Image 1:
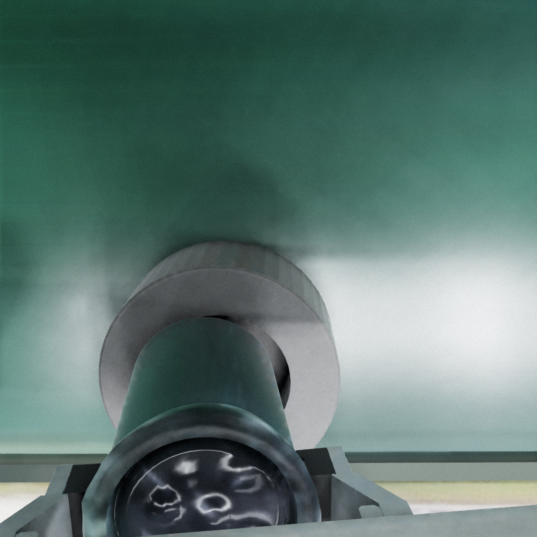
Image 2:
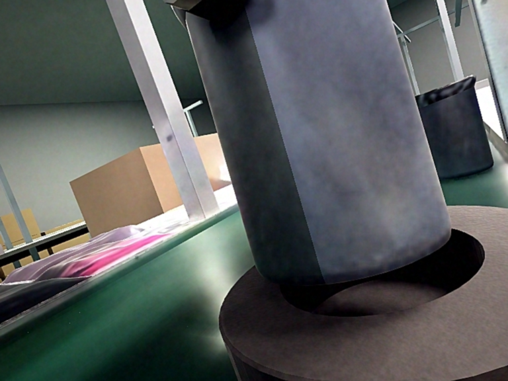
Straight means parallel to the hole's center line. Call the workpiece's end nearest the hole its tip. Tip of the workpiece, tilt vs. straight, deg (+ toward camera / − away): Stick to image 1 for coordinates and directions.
-3°
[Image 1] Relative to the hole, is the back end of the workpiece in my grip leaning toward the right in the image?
Yes
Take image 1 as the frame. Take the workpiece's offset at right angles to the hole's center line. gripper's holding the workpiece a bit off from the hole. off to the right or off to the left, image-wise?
to the left
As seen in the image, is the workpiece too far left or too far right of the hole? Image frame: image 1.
Too far left
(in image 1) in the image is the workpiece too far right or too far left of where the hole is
too far left
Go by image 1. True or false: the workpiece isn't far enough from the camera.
True
